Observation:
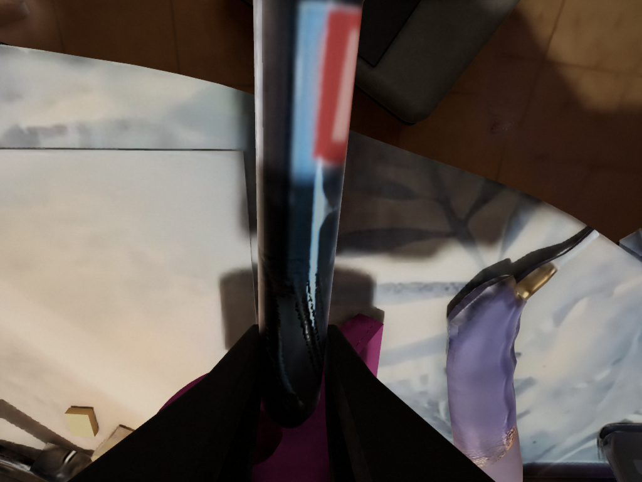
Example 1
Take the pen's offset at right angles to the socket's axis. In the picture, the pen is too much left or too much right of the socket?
Too much right
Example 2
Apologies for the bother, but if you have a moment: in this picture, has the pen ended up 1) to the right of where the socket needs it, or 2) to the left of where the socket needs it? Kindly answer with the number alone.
1
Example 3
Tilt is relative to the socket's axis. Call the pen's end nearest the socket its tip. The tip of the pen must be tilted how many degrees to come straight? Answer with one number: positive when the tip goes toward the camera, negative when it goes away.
+2°
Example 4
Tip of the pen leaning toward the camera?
No
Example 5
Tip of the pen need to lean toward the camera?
Yes
